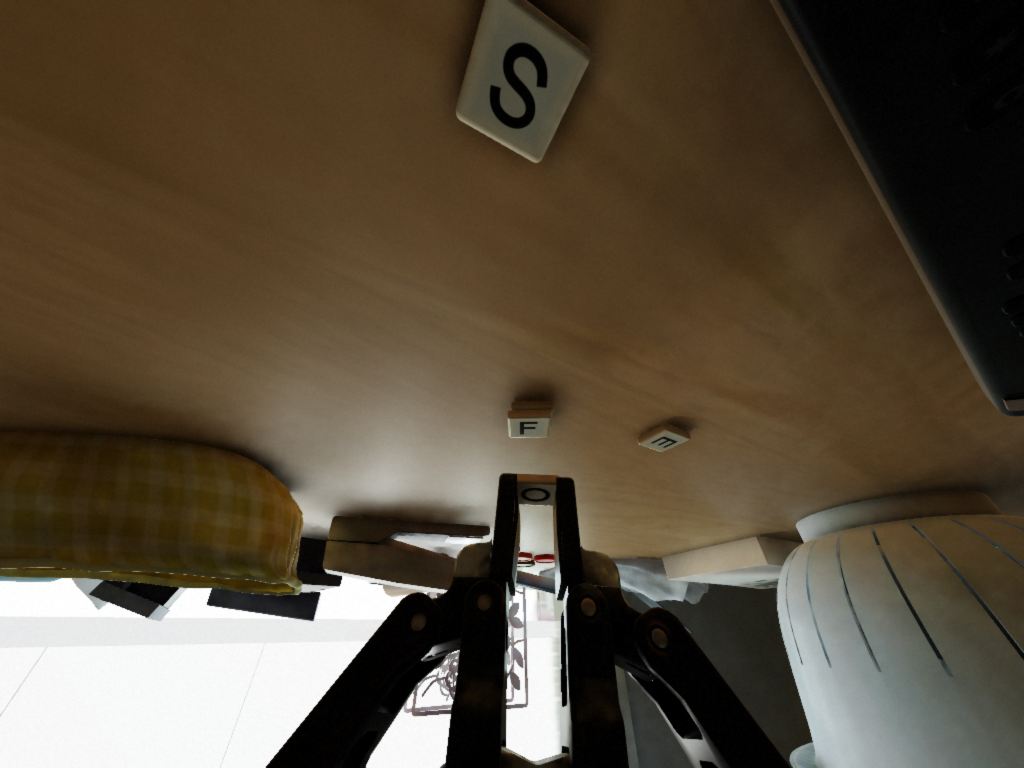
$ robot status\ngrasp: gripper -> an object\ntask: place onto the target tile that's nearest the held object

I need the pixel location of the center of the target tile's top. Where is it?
(528, 428)
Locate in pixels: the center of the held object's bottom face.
(535, 485)
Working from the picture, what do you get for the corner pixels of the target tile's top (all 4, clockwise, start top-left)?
(507, 417), (551, 416), (548, 438), (508, 438)
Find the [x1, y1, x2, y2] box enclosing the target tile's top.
[507, 416, 551, 438]
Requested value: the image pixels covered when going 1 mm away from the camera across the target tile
1.1
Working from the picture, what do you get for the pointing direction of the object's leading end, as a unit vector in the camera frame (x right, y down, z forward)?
[0.06, -0.67, 0.74]
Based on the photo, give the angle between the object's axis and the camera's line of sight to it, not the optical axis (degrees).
59.4°
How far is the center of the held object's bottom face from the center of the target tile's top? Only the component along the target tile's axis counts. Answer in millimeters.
24.3 mm
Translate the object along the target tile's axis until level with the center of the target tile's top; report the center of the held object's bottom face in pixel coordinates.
(533, 433)
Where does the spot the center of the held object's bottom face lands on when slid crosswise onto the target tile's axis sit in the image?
(531, 481)
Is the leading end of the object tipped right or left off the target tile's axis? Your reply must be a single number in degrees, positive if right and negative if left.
+2.7
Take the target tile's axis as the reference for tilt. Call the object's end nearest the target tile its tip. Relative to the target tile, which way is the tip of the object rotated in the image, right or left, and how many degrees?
Right, 2.7 degrees
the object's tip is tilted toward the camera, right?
no
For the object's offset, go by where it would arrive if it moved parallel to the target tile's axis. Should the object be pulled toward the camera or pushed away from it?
pulled
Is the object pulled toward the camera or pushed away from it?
pushed
